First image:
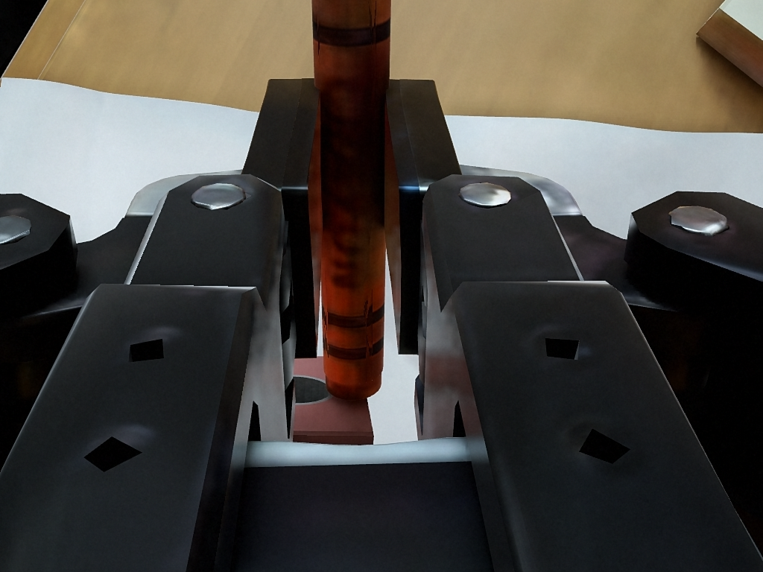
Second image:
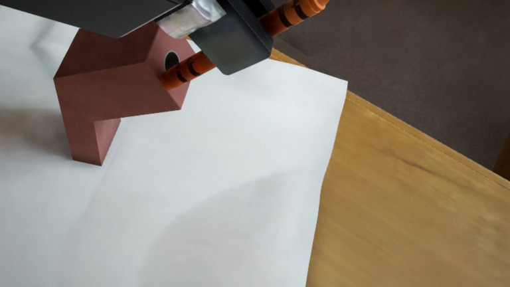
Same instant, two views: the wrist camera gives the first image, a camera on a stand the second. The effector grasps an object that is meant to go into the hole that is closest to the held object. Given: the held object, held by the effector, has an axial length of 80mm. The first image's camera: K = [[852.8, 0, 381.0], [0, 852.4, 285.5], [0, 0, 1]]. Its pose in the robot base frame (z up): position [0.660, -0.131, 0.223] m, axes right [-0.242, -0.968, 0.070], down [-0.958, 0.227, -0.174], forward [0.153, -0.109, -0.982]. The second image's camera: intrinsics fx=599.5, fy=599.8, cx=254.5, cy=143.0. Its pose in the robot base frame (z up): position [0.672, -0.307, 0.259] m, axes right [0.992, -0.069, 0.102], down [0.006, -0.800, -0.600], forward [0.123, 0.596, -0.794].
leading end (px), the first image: (353, 386)
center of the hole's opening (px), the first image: (294, 389)
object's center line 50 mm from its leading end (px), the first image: (351, 115)
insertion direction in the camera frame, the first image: [-0.07, 0.95, 0.32]
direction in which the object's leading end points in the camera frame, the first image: [-0.01, 0.81, 0.58]
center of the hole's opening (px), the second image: (172, 65)
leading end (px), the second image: (167, 81)
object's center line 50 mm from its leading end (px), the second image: (261, 29)
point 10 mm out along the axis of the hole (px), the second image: (192, 61)
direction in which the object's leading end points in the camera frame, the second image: [-0.76, 0.32, 0.56]
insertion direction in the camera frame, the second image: [-0.90, 0.09, 0.43]
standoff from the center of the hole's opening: 1.0 mm
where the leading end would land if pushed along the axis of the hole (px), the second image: (165, 81)
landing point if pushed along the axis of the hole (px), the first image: (353, 392)
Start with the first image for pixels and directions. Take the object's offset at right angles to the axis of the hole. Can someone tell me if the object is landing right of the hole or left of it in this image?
It's landing right of it.
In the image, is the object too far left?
No
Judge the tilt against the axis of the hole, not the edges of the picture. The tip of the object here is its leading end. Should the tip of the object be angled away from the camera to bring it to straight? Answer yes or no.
no
